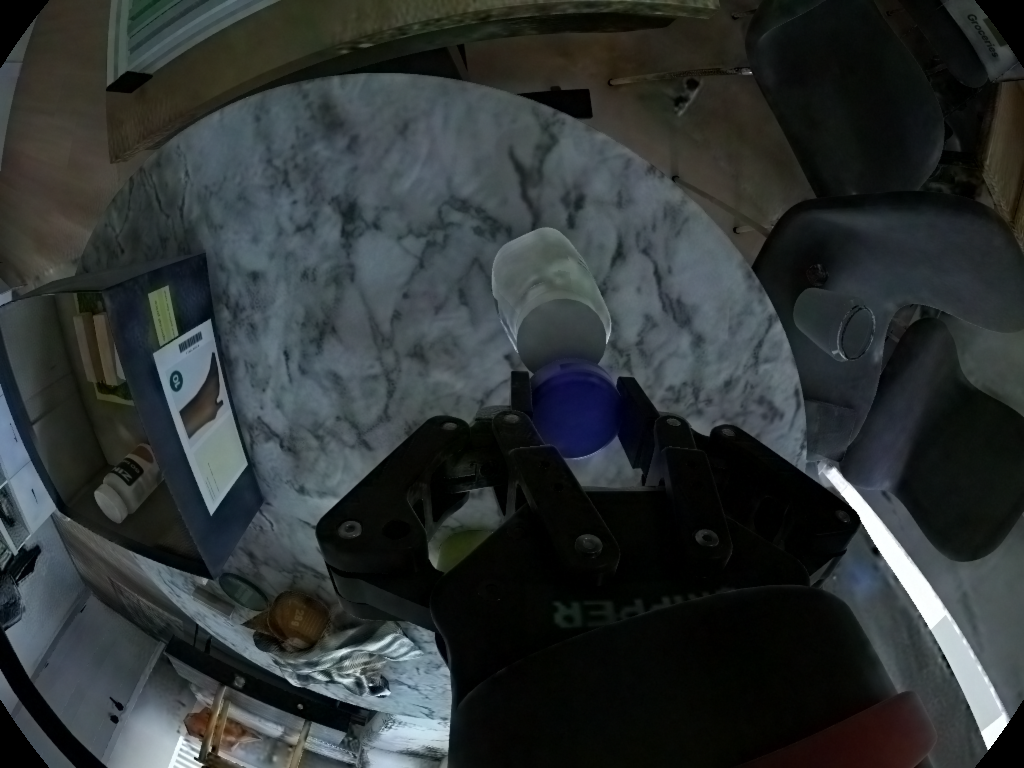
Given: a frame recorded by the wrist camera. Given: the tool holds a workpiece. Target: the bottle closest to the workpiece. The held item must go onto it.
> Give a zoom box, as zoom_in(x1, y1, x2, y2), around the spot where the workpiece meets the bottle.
zoom_in(420, 260, 740, 580)
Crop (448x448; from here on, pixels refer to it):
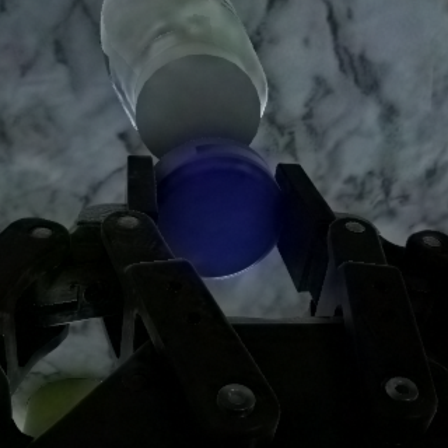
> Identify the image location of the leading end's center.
(209, 196)
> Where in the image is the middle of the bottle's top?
(198, 114)
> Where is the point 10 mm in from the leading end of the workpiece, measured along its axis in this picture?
(213, 213)
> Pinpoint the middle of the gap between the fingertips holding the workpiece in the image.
(210, 187)
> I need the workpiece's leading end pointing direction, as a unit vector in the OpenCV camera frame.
[0.00, -0.44, 0.90]
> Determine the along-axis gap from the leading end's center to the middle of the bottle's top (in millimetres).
2.8
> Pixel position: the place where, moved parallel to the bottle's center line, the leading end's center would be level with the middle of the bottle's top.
(208, 192)
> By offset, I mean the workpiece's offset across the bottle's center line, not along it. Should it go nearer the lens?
Yes
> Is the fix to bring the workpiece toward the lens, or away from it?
Toward the lens, 25.1 mm.
